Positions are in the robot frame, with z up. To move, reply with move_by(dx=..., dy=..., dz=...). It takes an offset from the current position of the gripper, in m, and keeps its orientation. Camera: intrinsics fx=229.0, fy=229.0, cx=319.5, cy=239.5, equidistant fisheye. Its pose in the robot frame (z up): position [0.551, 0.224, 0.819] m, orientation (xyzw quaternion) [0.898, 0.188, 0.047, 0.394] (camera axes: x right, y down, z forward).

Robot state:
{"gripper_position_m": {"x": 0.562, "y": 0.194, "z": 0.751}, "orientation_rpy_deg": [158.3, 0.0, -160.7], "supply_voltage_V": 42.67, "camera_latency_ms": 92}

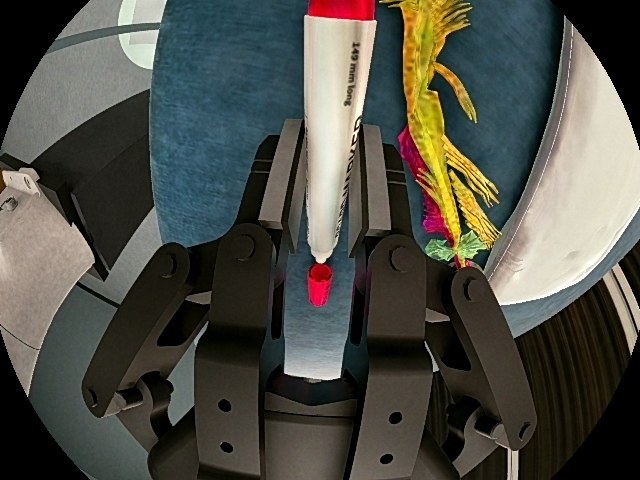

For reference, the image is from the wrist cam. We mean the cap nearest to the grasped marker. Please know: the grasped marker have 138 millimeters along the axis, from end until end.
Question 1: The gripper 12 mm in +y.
move_by(dx=0.000, dy=0.012, dz=0.000)
